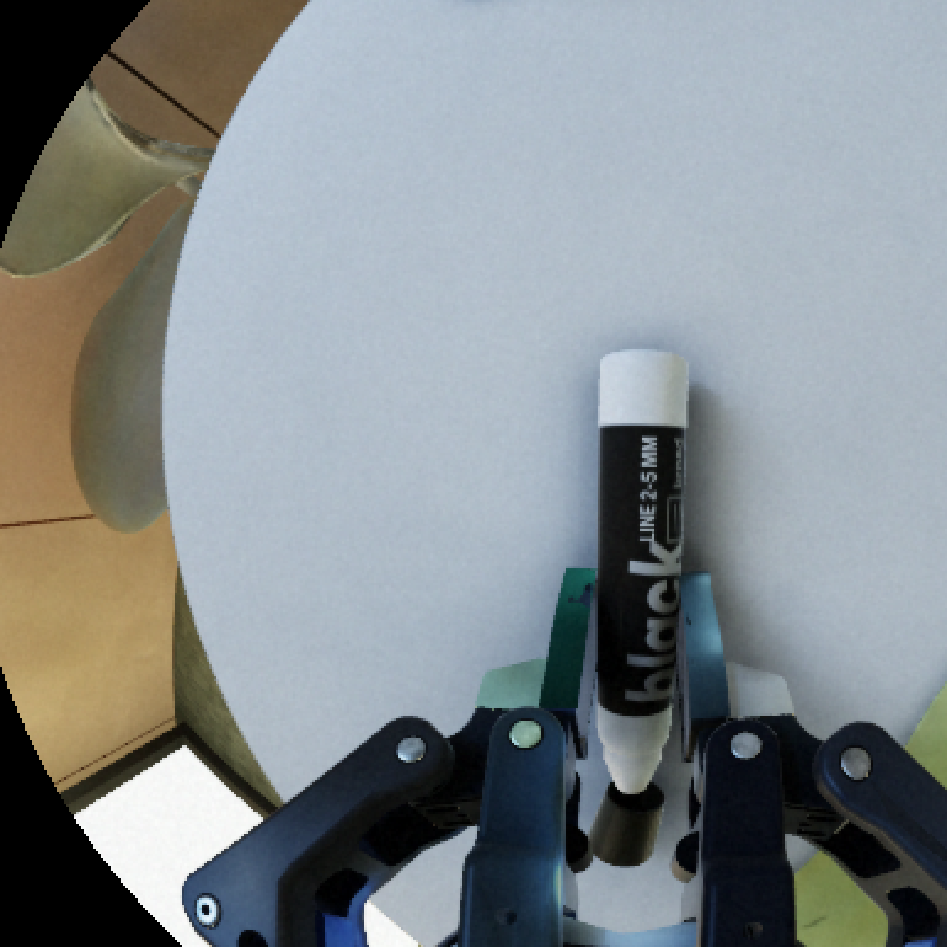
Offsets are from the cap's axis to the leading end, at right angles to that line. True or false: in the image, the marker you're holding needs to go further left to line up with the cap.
False
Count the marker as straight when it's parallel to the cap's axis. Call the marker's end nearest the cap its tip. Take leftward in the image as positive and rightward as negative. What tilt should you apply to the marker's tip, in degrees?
9°
